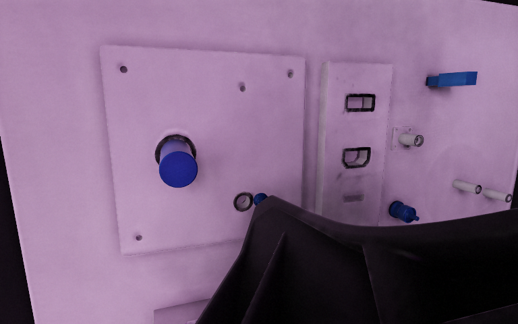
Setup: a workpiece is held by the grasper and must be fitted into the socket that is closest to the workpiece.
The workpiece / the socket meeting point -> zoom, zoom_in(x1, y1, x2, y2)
zoom_in(200, 140, 300, 240)
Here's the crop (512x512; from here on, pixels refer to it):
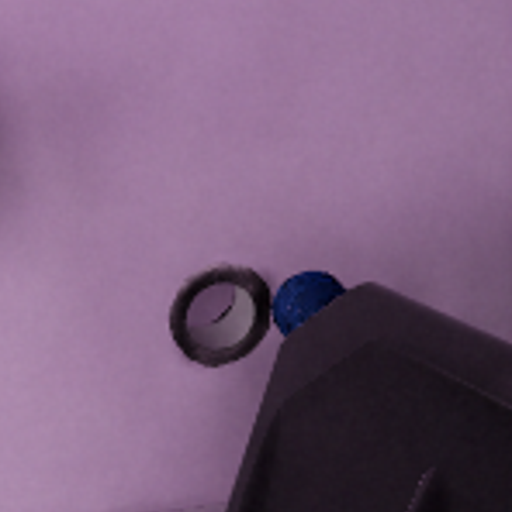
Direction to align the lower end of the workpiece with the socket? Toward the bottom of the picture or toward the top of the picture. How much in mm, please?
down, 9.0 mm
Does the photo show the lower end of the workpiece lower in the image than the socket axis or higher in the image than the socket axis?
higher
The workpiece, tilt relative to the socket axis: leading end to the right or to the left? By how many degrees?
Can't tell exactly from this view: probably between 16 degrees left and 14 degrees right. A closer look or another angle would help.
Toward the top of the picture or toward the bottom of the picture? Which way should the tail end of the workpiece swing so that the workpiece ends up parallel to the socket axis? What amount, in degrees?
Hard to tell from this view: somewhere between 21 degrees up and 9 degrees down. A closer look or another angle would help.
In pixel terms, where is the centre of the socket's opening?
x=221, y=317
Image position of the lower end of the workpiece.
x=307, y=303
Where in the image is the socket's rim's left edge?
x=185, y=321
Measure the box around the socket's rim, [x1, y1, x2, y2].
[186, 283, 255, 351]
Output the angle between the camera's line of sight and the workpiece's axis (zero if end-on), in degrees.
27 degrees
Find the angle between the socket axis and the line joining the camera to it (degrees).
24 degrees
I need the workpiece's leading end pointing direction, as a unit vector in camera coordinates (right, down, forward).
[-0.29, -0.23, 0.93]
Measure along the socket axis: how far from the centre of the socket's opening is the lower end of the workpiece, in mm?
23.1 mm
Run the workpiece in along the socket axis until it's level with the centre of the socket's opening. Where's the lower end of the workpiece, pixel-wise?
x=246, y=242
